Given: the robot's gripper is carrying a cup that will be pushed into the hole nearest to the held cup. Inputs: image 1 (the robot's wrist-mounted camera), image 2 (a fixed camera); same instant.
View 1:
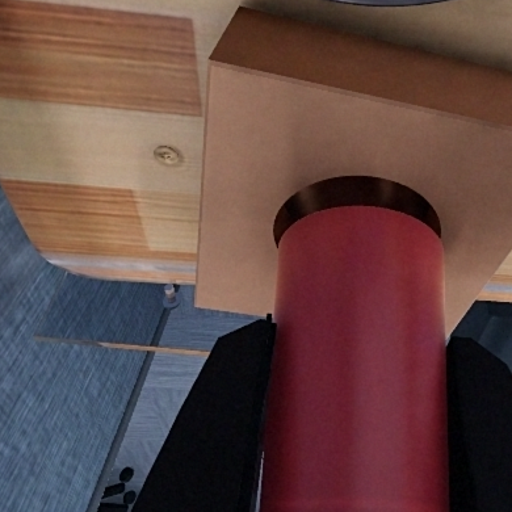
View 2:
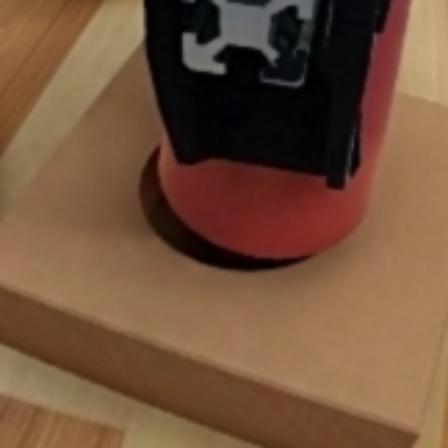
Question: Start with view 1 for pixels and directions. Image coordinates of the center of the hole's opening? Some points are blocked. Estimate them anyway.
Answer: (357, 237)
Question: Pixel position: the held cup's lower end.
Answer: (360, 256)
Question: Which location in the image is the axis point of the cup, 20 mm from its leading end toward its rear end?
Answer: (358, 334)
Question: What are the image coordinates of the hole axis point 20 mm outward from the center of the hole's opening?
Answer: (356, 308)
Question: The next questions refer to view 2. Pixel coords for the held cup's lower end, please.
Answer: (266, 171)
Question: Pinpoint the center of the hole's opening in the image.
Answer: (246, 183)
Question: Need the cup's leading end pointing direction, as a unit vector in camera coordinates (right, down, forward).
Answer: [0.02, 0.63, 0.78]
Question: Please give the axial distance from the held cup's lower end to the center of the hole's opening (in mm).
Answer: 3
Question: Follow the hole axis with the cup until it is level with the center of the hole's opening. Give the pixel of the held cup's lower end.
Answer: (266, 181)
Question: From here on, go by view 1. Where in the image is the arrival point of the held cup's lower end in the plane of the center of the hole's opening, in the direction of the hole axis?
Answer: (360, 246)
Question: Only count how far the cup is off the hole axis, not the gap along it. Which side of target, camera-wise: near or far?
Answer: Far.
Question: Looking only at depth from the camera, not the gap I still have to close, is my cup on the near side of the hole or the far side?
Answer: It's on the far side.
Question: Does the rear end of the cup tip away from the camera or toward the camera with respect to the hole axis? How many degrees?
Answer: 6° away
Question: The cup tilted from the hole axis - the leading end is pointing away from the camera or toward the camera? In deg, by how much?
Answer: 6° toward
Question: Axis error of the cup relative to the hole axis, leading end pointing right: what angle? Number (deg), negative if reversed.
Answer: 1
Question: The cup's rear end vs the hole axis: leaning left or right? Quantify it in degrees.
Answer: 1° left
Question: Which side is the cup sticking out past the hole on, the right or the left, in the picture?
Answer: right
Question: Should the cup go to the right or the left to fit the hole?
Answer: It should go to the left.
